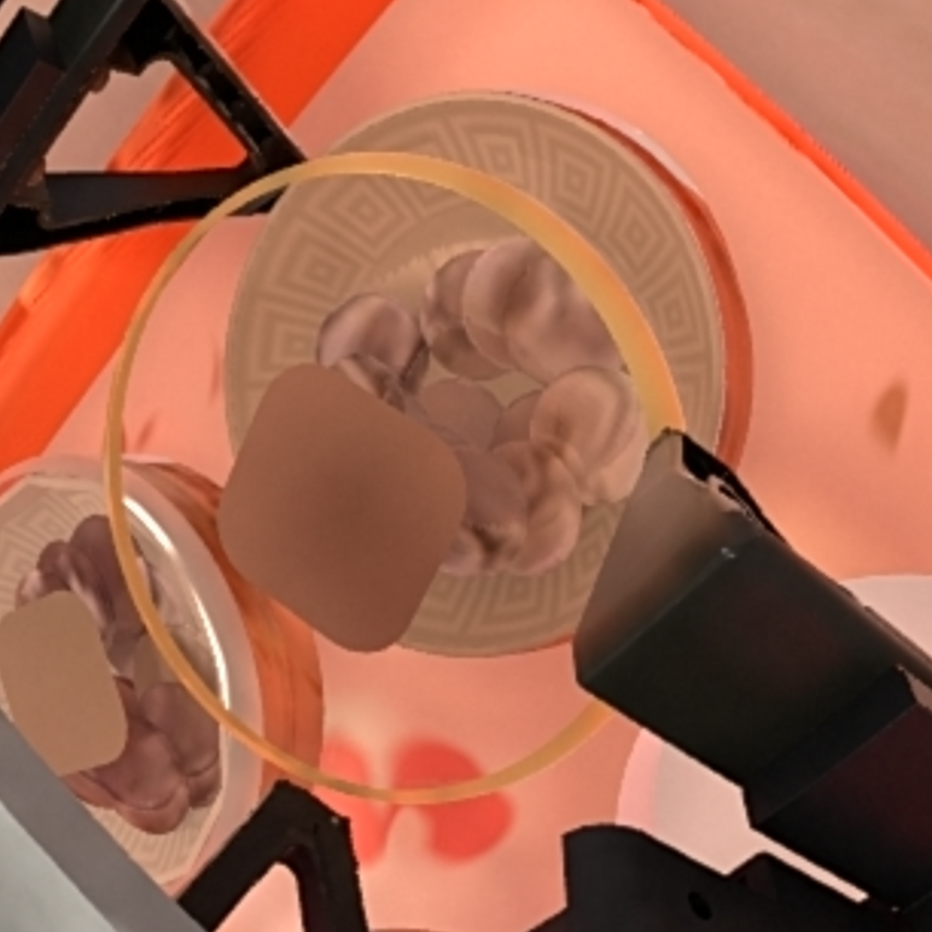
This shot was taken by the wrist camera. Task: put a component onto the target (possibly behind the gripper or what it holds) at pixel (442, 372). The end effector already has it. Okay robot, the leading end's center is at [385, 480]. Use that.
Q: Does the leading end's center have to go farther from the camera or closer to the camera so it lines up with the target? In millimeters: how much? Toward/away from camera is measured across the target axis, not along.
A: 3 mm closer

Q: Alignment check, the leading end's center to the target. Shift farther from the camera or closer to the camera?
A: closer

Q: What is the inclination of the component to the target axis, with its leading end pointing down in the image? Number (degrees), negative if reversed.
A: -4

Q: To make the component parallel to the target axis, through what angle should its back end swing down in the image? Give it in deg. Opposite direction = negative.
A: -4

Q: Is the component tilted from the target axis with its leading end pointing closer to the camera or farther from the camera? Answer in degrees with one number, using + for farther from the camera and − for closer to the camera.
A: 4

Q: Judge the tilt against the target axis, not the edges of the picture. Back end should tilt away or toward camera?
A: away

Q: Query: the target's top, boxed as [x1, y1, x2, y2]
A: [224, 91, 722, 656]

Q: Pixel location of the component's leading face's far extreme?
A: [142, 479]

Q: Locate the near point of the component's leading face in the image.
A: [700, 475]

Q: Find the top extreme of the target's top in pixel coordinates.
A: [436, 93]

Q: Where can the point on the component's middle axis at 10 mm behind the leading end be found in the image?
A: [357, 488]

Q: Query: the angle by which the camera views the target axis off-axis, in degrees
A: 30

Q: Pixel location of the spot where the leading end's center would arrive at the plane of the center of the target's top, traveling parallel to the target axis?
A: [430, 476]

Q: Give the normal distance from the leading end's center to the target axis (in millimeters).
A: 20
